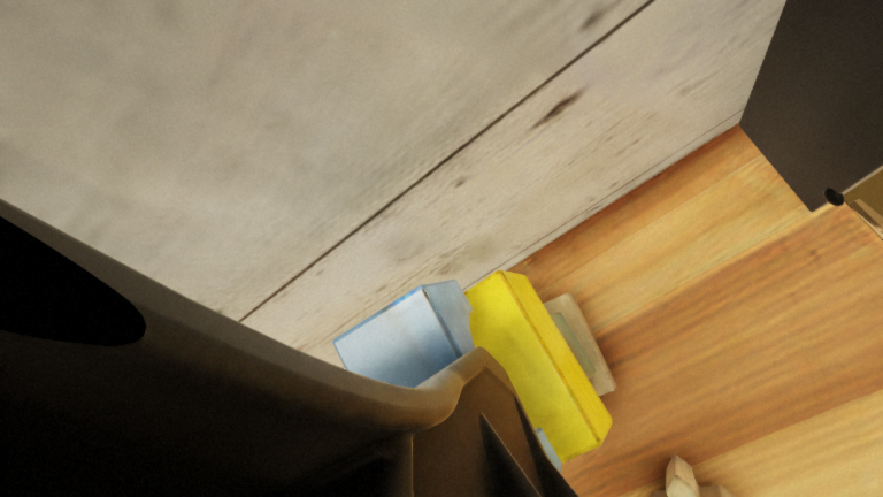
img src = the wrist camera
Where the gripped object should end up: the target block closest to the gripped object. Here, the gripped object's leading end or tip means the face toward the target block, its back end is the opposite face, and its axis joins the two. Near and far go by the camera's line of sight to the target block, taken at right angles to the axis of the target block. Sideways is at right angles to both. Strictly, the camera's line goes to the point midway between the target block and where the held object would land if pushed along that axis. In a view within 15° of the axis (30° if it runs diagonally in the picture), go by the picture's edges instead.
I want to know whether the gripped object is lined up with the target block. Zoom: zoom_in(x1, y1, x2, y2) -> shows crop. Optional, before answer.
zoom_in(360, 117, 740, 497)
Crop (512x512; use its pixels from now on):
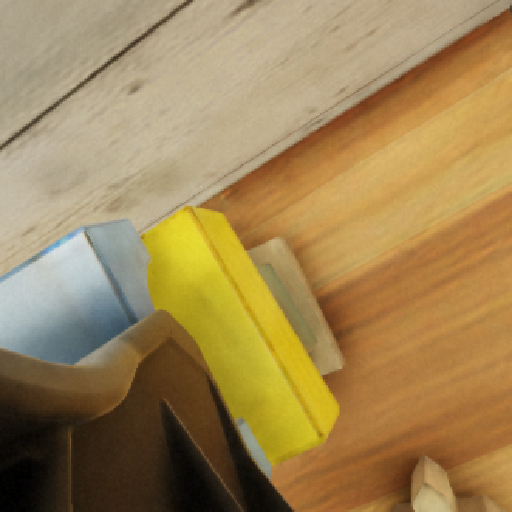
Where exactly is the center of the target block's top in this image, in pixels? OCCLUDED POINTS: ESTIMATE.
[200, 343]
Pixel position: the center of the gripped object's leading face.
[142, 366]
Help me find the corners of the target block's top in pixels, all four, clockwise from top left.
[95, 262], [188, 201], [329, 442], [213, 496]
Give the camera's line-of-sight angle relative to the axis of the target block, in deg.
20 deg
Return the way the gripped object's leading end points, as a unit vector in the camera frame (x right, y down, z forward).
[0.32, 0.01, 0.95]
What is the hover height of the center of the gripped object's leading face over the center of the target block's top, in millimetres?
13 mm
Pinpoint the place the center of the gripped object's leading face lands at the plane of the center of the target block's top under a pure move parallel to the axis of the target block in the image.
[163, 358]
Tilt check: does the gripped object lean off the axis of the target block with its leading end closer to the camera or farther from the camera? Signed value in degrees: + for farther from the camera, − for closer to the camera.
+5
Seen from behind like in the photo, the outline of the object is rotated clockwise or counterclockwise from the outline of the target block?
clockwise
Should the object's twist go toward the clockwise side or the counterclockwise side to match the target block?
counterclockwise
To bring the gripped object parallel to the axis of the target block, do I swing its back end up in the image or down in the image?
Up
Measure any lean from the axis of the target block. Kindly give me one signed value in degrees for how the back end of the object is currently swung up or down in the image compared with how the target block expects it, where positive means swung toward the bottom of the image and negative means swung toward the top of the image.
+10°
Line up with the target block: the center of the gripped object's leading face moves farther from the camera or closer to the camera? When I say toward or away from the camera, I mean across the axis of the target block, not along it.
Closer
